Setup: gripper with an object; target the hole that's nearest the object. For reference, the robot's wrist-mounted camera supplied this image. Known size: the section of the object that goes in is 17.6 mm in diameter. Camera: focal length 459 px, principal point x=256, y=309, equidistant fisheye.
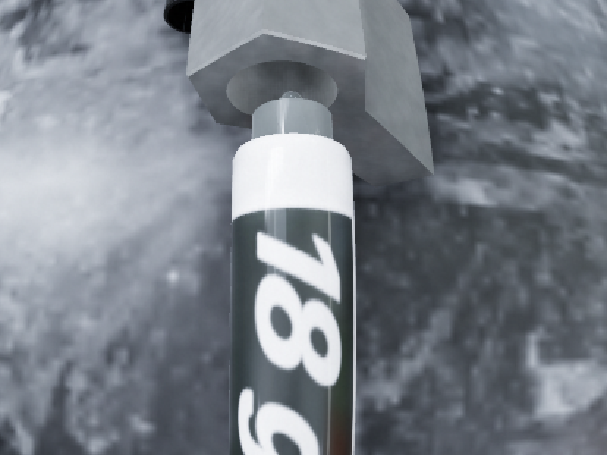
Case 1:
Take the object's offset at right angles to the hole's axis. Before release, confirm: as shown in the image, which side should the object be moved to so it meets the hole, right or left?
Left
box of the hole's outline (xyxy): [226, 60, 337, 120]
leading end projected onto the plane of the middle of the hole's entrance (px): x=291, y=80
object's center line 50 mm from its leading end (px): x=292, y=423
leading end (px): x=291, y=93
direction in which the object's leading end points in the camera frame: [0.01, -1.00, 0.06]

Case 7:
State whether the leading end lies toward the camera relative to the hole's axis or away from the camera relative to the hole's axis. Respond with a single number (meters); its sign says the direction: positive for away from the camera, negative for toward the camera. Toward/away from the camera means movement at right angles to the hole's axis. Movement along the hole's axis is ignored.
-0.004

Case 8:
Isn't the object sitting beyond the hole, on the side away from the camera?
No

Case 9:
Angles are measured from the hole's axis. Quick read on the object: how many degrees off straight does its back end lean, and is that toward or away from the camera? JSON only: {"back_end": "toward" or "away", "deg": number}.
{"back_end": "away", "deg": 3}

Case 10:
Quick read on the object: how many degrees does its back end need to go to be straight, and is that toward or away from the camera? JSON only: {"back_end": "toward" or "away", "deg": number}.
{"back_end": "toward", "deg": 3}
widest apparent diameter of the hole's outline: 111 px
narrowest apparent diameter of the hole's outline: 60 px
